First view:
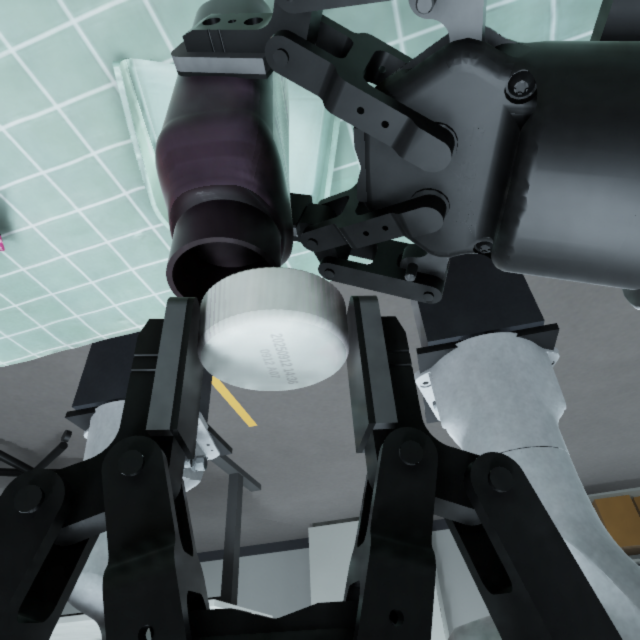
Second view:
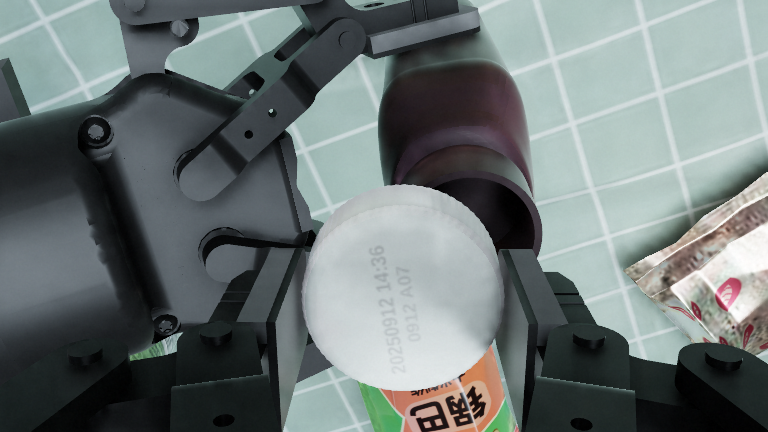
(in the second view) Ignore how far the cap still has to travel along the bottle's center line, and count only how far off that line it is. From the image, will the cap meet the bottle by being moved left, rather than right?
No

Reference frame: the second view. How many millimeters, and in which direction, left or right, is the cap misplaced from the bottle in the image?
15.5 mm, left

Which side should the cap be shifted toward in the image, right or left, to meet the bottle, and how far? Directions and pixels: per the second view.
Right, 15.5 mm

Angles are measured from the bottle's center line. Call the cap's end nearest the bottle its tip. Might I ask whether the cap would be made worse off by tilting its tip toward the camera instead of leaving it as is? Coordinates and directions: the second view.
No
